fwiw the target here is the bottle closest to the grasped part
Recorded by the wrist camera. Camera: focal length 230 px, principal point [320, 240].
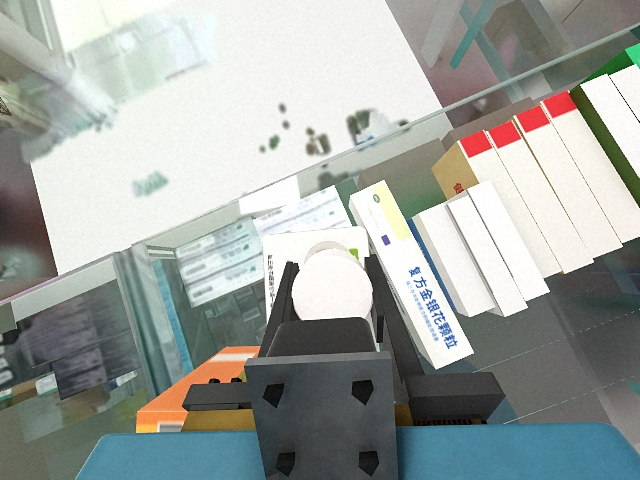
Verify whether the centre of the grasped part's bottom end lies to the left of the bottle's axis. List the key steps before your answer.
Leading end at [333, 281], bottle at [326, 265]
Gap along the axis ≈ 20.7 mm
Pushed straight on, it lands at [333, 279]
Its miss has a component of 6.9 px to the right
Scale that way ≈ 1.43 px/mm
Offset = 6.9 / 1.43 = 4.8 mm
=> No
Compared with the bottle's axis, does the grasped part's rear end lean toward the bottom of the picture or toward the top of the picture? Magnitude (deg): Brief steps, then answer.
Leading end at [333, 281]
20 mm back along its center line: [332, 292]
If it were straight, that would be at [331, 284]
The difference has a component of 7.6 px toward the bottom of the picture
At about 1.96 px/mm, that's 7.6 / 1.96 = 3.9 mm
Its rear end leans asin(3.9 / 20) = 11° that way, so its leading end points toward the top of the picture
=> Down, 11°
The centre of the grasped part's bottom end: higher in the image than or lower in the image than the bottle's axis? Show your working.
Leading end at [333, 281], bottle at [326, 265]
Gap along the axis ≈ 20.7 mm
Pushed straight on, it lands at [333, 279]
Its miss has a component of 14.2 px toward the bottom of the picture
Scale that way ≈ 1.45 px/mm
Offset = 14.2 / 1.45 = 9.8 mm
=> Lower
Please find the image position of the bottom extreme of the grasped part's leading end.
[333, 314]
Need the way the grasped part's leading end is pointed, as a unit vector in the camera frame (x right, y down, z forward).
[0.08, -0.09, 0.99]
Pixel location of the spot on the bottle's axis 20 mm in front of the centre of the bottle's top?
[325, 265]
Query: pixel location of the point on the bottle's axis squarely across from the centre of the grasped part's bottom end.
[325, 265]
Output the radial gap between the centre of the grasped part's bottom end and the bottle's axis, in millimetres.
10.9 mm
